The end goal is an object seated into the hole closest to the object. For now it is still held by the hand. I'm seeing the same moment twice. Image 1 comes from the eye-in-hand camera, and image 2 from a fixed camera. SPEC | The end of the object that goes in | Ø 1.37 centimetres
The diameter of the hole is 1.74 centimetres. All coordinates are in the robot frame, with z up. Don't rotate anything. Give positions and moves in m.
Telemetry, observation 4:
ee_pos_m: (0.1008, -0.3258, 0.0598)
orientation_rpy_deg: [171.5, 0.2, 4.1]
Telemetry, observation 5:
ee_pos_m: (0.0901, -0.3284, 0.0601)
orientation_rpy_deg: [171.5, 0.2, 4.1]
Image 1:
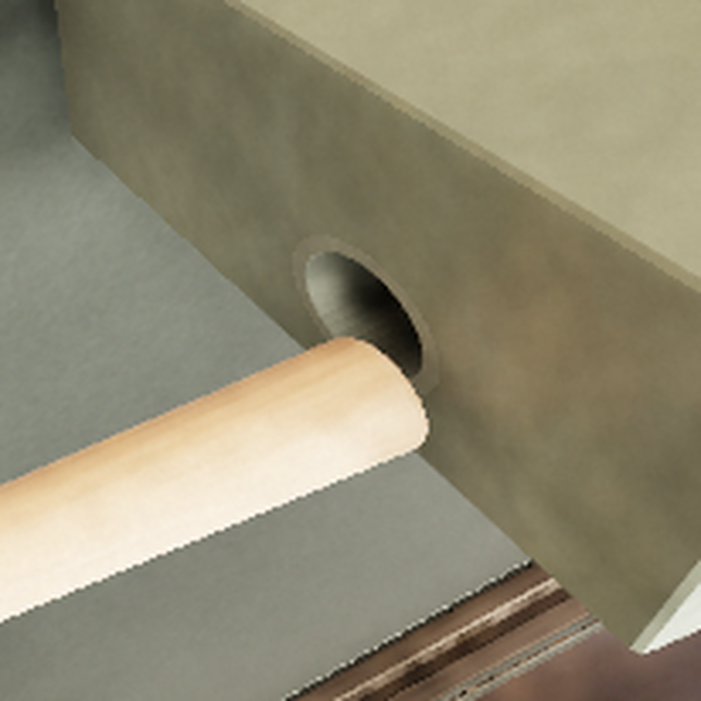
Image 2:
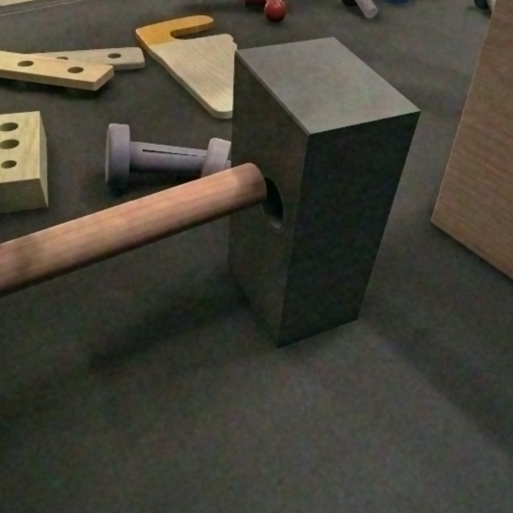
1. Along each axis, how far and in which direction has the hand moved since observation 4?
(-0.0107, -0.0026, 0.0003)
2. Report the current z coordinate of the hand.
0.0601
